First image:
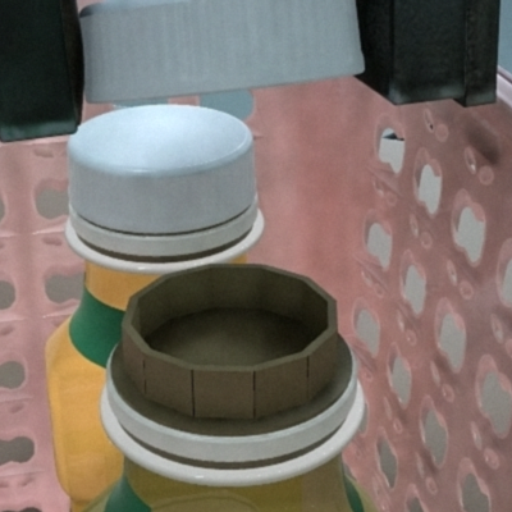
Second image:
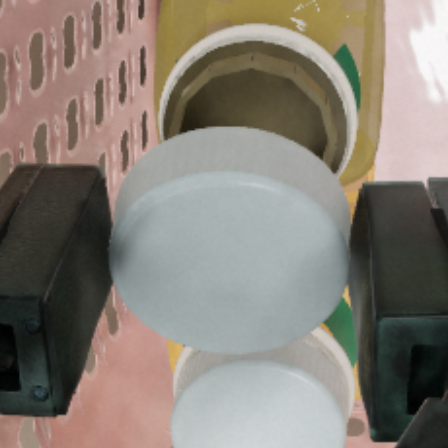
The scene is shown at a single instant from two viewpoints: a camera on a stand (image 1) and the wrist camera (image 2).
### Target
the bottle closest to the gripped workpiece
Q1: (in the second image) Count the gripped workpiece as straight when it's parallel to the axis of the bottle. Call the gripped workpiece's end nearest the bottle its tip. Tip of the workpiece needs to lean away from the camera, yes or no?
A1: Yes
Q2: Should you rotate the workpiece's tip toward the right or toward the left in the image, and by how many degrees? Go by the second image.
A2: Toward the right, 6.7°
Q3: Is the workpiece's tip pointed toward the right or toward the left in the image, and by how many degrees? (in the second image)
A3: Toward the left, 6.7°
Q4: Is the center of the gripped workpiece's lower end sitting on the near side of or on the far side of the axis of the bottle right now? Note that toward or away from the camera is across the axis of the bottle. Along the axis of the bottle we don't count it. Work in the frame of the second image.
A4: far side
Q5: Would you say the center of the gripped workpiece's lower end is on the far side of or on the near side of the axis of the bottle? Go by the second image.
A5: far side
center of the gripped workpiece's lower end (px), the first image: [225, 87]
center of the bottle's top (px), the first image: [230, 311]
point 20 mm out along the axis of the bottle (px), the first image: [229, 191]
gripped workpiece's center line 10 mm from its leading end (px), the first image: [217, 14]
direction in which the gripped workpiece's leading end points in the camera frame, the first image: [0.11, 0.97, 0.21]
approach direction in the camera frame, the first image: [0.01, 0.88, 0.48]
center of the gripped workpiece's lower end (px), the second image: [232, 222]
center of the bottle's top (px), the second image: [251, 144]
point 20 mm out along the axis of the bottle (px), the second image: [242, 176]
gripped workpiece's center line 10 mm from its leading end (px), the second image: [229, 262]
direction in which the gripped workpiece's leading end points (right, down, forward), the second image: [0.05, -0.42, 0.91]
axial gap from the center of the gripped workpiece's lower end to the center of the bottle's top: 3.44 cm
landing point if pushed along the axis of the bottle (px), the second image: [249, 160]
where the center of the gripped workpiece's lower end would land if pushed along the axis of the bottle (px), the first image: [228, 300]
